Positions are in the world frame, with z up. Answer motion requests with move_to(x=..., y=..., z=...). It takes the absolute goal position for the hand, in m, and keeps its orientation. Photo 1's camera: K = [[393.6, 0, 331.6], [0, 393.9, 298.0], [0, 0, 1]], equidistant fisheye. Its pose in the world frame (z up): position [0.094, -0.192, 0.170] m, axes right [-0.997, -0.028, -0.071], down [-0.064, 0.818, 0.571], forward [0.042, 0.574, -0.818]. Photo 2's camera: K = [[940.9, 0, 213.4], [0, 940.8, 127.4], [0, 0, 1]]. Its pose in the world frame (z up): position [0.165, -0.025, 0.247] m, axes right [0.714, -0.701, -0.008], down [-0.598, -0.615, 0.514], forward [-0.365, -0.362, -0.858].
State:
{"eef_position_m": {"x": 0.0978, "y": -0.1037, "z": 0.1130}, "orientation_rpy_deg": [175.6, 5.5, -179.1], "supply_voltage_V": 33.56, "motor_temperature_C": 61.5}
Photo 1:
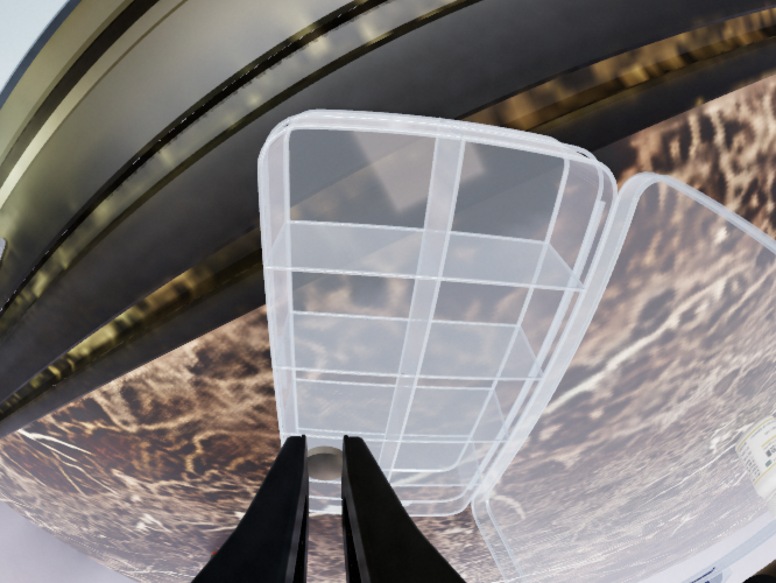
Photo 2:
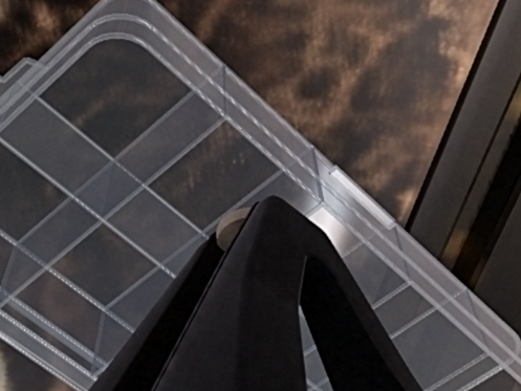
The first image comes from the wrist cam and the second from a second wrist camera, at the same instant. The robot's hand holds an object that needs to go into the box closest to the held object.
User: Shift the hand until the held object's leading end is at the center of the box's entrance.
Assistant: move_to(x=0.0941, y=-0.1225, z=0.1109)
